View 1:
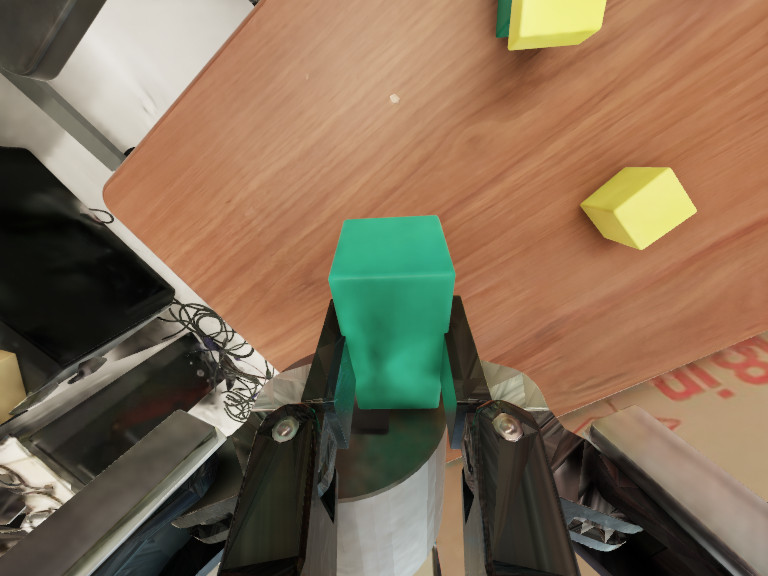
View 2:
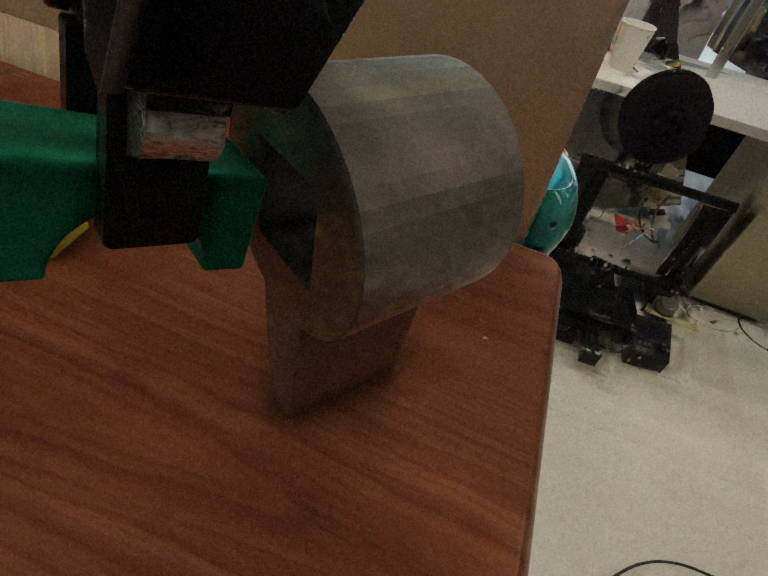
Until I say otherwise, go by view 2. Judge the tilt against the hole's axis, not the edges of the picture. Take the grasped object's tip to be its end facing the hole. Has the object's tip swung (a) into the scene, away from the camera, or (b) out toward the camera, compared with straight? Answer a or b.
a
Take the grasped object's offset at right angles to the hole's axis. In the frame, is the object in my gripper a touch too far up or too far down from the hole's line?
up
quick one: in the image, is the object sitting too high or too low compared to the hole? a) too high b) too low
a
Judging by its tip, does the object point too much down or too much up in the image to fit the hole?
down
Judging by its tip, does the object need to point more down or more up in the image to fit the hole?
up
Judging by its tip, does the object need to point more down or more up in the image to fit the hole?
up
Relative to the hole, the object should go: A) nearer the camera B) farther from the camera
A
